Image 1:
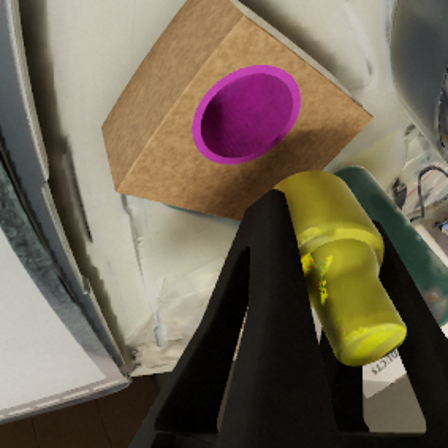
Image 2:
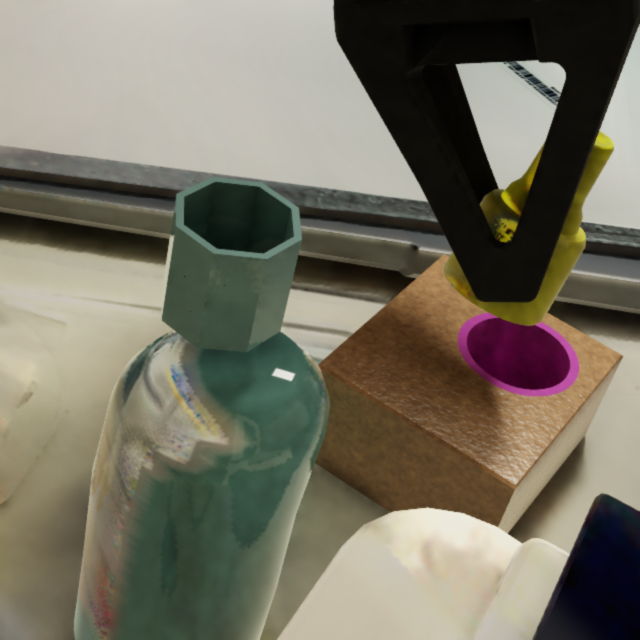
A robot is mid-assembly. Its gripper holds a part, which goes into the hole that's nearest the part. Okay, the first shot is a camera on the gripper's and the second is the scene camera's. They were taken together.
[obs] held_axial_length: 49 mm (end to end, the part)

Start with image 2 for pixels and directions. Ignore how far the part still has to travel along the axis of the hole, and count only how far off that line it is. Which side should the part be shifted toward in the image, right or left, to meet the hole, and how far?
Right, 12.2 mm

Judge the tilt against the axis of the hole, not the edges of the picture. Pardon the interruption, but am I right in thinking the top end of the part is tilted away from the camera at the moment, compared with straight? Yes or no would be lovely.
Yes

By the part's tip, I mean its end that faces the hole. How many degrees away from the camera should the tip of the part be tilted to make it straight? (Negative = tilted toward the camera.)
19°

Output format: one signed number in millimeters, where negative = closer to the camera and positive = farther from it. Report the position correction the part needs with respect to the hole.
14.3

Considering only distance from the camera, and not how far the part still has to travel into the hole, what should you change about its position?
Move it farther from the camera

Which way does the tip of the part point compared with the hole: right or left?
Left

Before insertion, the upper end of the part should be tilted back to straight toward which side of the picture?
Left

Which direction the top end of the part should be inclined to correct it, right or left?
It should be inclined to the left.
